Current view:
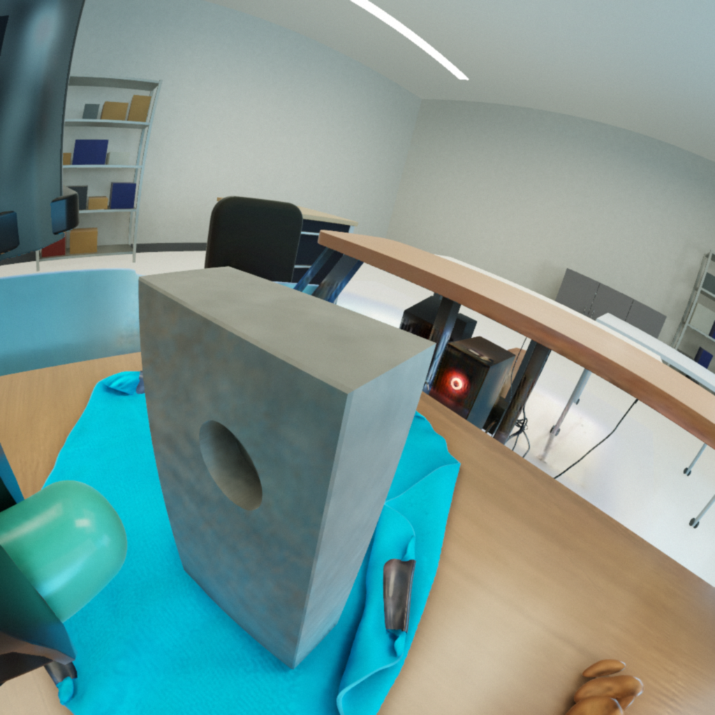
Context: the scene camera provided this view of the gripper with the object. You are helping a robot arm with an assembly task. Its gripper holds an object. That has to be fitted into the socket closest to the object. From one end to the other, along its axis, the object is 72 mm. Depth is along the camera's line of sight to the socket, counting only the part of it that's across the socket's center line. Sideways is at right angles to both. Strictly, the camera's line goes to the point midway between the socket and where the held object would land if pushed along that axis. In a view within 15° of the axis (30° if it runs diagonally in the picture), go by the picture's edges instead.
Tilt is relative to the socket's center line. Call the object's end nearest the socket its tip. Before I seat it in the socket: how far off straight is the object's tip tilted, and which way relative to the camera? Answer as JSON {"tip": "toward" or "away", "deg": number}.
{"tip": "toward", "deg": 9}
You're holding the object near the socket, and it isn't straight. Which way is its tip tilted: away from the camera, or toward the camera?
toward
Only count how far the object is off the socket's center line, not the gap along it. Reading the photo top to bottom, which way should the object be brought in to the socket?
Toward the bottom
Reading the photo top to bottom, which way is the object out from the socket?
Toward the top
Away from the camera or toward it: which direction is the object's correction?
Toward the camera.
